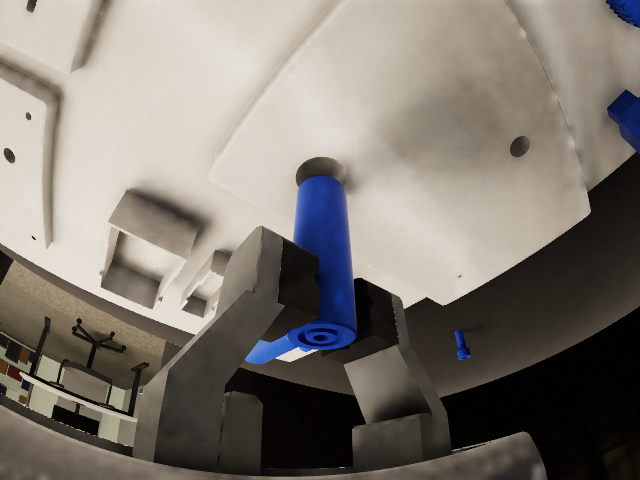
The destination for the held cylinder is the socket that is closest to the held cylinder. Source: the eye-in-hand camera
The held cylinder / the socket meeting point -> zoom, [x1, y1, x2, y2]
[220, 110, 460, 350]
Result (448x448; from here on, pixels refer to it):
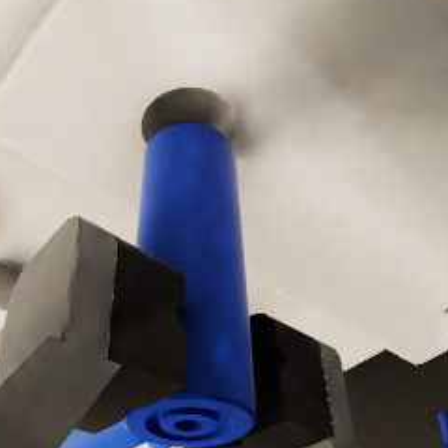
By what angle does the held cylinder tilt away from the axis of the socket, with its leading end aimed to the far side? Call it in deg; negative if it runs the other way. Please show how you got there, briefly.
If it were straight, the held cylinder would be seen about 40° from end-on
It's seen about 39° from end-on
Its rear end leans 40 - 39 = 1° to the near side, so its leading end points to the far side
Answer: 1
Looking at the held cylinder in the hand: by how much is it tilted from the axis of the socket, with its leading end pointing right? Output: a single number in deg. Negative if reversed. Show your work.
Leading end at (189, 158)
30 mm back along its center line: (189, 296)
If it were straight, that would be at (196, 297)
The difference has a component of 7.0 px left
At about 7.22 px/mm, that's 7.0 / 7.22 = 1.0 mm
Its rear end leans asin(1.0 / 30) = 2° that way, so its leading end points right
Answer: 2
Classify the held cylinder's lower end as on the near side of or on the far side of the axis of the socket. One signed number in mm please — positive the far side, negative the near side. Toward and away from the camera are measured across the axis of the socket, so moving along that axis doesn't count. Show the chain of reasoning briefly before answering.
Leading end at (189, 158), socket at (189, 127)
Gap along the axis ≈ 4.3 mm
Pushed straight in, it lands at (189, 143)
Its miss has a component of 15.6 px to the far side
Scale that way ≈ 4.42 px/mm
Offset = 15.6 / 4.42 = 3.5 mm
Answer: 3.5
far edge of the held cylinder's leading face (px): (191, 191)
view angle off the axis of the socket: 36 degrees
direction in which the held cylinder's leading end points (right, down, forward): [0.01, -0.74, 0.67]
